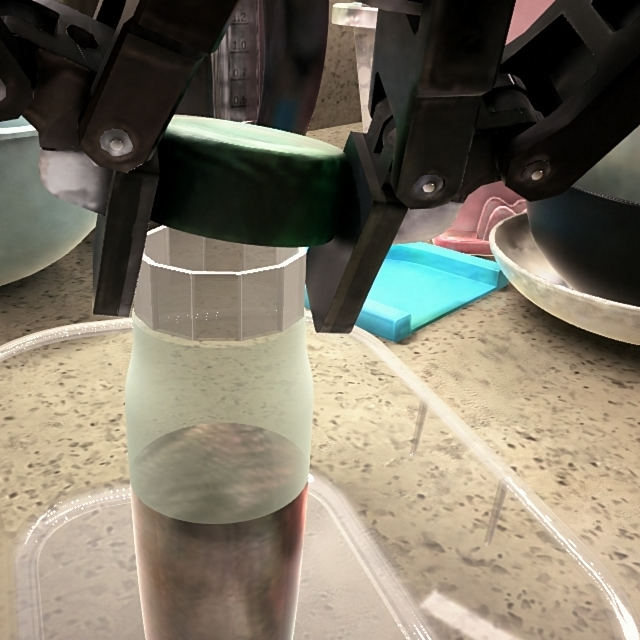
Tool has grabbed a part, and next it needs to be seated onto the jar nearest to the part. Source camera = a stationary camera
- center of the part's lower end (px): [233, 219]
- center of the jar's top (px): [220, 244]
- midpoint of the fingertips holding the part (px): [222, 297]
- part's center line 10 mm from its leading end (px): [240, 170]
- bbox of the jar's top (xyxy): [131, 219, 306, 274]
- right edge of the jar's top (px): [306, 244]
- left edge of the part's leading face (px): [128, 203]
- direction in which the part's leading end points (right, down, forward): [-0.18, 0.93, 0.31]
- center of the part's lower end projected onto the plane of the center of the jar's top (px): [233, 248]
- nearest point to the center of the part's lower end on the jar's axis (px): [220, 216]
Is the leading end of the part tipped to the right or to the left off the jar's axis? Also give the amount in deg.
8° left
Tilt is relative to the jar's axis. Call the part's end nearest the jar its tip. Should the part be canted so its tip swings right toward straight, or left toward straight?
Right
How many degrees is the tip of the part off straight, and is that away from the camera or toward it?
4°, toward the camera
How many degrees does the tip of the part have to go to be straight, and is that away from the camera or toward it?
4°, away from the camera
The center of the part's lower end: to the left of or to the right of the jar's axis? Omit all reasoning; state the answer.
right
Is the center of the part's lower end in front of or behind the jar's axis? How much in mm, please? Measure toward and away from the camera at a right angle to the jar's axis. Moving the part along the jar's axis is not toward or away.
2.3 mm in front
